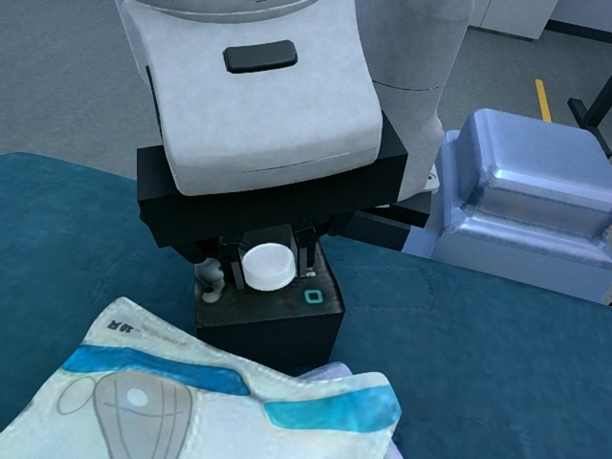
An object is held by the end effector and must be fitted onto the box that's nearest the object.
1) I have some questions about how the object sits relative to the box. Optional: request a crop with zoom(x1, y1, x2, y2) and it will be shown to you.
zoom(150, 159, 450, 459)
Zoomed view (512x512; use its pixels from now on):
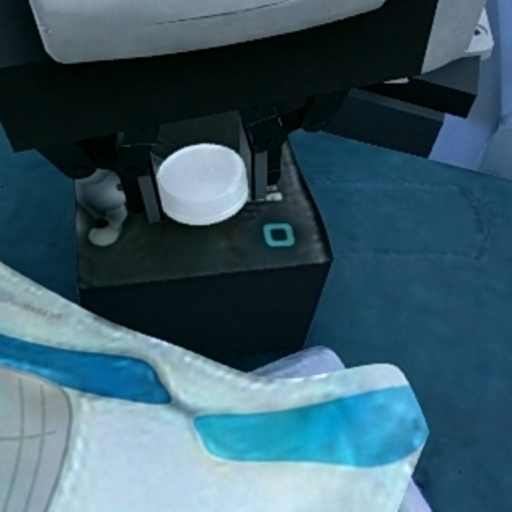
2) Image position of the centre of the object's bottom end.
(204, 192)
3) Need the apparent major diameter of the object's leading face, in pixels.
90 px
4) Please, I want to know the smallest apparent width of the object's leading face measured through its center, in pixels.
60 px
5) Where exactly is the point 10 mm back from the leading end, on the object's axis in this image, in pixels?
(201, 175)
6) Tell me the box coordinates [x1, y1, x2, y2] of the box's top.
[69, 101, 337, 290]
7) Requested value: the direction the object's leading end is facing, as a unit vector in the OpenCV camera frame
[0.06, 0.79, 0.61]
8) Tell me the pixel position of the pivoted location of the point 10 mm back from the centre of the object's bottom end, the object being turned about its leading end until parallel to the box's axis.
(206, 178)
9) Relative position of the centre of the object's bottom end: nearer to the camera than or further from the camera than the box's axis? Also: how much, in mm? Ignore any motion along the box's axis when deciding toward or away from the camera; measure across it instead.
nearer, 14 mm
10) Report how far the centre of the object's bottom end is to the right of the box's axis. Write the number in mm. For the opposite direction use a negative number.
4
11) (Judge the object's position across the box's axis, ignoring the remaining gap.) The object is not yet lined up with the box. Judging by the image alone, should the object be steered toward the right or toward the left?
Toward the left
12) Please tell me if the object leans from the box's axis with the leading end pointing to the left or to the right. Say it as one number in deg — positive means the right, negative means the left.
12
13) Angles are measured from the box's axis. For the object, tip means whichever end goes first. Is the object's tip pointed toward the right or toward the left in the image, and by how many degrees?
Toward the right, 12°
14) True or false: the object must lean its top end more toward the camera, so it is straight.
True
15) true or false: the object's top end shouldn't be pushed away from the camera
true
